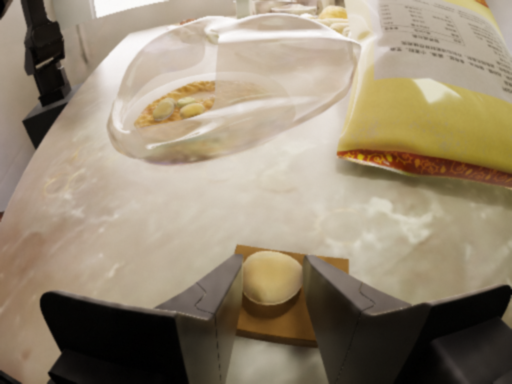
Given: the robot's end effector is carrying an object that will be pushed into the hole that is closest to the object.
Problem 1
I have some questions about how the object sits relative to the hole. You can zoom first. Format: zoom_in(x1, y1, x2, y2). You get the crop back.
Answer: zoom_in(220, 220, 350, 350)
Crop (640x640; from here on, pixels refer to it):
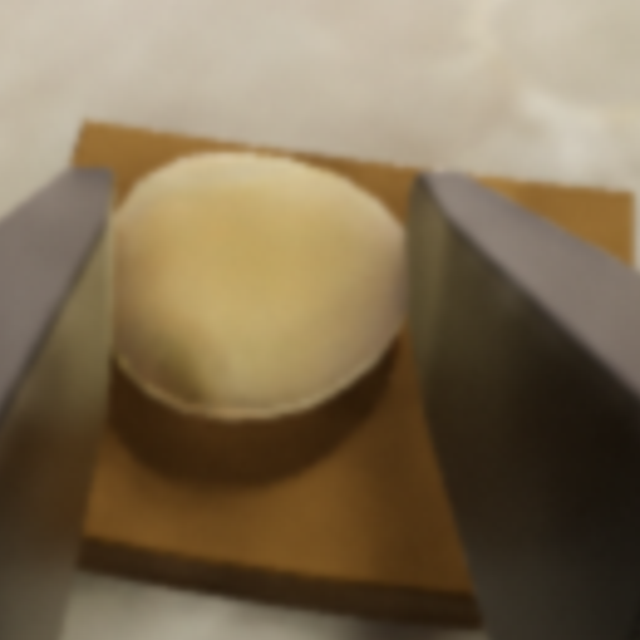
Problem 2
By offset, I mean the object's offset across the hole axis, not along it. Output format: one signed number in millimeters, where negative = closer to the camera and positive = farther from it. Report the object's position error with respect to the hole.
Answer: -2.6
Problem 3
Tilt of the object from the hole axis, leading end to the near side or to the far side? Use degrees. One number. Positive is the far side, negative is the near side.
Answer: -10
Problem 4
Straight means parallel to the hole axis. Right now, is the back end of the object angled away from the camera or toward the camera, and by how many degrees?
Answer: Away from the camera, 10 degrees
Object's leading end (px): (250, 306)
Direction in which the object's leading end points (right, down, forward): [-0.03, 0.83, 0.56]
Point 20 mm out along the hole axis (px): (247, 255)
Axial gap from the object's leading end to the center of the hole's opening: 15.1 mm
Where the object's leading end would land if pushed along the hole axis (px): (247, 373)
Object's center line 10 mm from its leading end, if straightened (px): (253, 253)
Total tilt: 10 degrees
